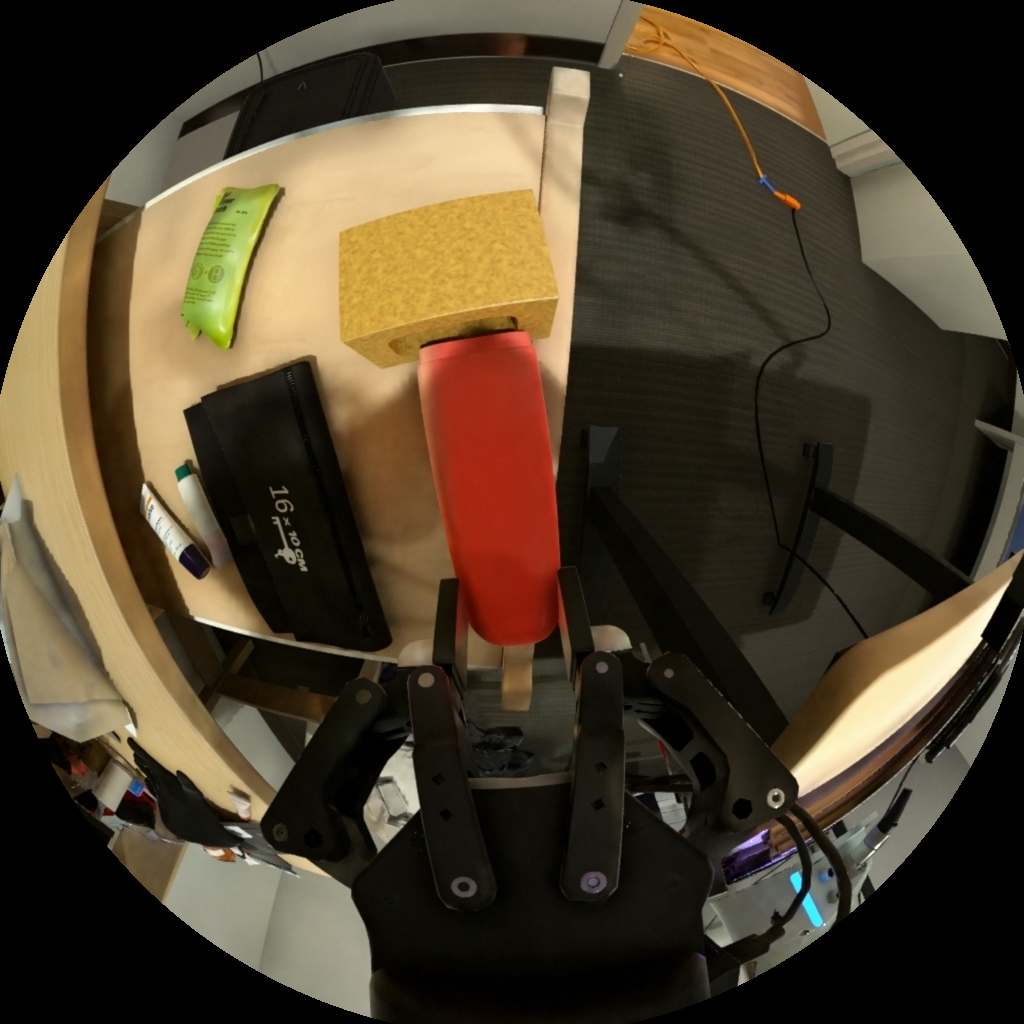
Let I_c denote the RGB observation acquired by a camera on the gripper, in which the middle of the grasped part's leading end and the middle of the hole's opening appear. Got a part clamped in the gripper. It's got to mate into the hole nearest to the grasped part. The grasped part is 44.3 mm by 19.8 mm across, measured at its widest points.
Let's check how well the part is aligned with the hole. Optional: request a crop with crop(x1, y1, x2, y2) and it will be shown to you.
crop(180, 170, 710, 700)
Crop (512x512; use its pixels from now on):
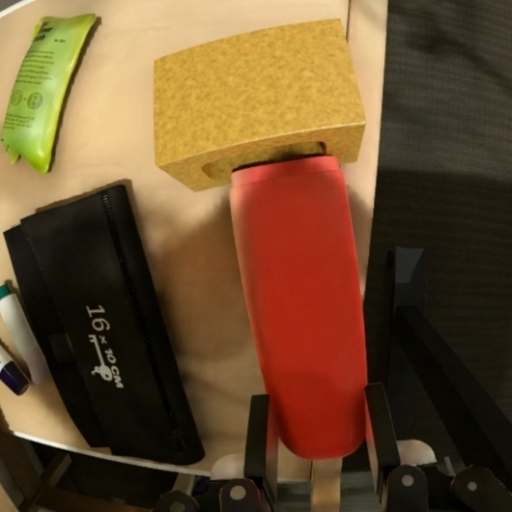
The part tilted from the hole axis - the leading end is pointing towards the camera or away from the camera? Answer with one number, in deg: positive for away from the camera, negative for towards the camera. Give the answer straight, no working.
0
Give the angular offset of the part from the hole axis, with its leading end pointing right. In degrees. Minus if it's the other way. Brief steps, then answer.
Leading end at (284, 169)
50 mm back along its center line: (302, 294)
If it were straight, that would be at (303, 294)
The difference has a component of 1.0 px left
At about 2.64 px/mm, that's 1.0 / 2.64 = 0.4 mm
Its back end leans asin(0.4 / 50) = 0° that way
Final answer: 0
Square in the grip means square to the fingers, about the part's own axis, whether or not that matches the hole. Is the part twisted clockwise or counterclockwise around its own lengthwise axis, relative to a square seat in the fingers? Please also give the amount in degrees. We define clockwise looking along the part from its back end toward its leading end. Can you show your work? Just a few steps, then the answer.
Across its leading end, its midline runs from (233, 179) to (337, 161)
Square in the fingers, that would run from (232, 179) to (337, 162)
So it's rolled about 1° counterclockwise
Final answer: counterclockwise, 1°
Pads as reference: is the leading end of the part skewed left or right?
left
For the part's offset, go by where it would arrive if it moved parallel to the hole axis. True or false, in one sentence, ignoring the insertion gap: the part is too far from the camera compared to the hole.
True, it is too far from the camera.
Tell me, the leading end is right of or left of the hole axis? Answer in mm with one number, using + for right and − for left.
7.0
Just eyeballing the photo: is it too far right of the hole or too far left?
It's too far right.
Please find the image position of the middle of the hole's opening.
(264, 160)
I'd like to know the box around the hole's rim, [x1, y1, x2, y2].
[201, 141, 326, 179]
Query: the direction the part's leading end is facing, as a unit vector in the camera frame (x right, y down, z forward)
[-0.15, -0.98, -0.11]
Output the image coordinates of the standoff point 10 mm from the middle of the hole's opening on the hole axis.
(268, 185)
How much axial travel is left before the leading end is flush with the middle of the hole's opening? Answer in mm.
2.1 mm
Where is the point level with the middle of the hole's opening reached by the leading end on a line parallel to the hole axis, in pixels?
(283, 164)
